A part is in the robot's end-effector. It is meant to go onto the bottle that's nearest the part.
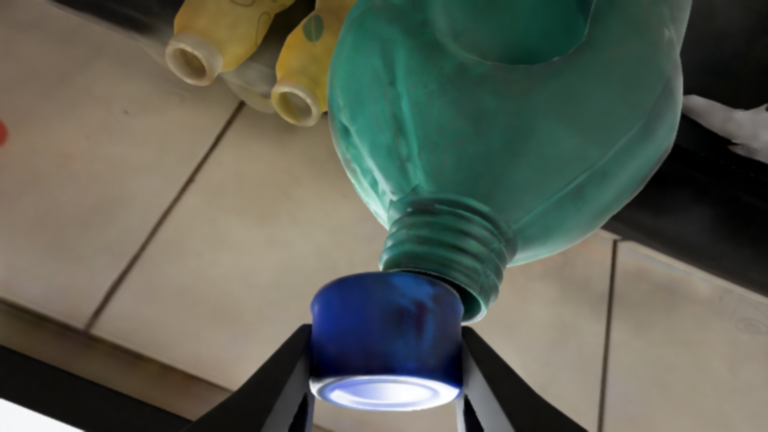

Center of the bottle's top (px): [431, 298]
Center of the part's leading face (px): [386, 304]
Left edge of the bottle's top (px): [377, 279]
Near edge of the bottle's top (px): [441, 273]
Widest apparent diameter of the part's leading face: 151 px
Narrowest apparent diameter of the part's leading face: 61 px
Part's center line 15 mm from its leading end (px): [386, 369]
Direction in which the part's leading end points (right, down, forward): [0.02, -0.83, 0.56]
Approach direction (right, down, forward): [0.32, -0.79, 0.53]
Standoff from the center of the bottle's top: 6.8 mm
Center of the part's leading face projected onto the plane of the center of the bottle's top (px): [395, 279]
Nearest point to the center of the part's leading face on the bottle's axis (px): [423, 323]
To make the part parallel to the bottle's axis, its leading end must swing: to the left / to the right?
Right
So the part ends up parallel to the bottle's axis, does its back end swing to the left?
Yes
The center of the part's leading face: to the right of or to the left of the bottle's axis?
Left
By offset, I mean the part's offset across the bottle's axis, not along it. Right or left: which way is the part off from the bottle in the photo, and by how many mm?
Left, 9.4 mm
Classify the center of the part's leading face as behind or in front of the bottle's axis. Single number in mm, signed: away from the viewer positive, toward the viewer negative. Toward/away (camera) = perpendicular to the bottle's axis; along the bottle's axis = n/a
-3.3
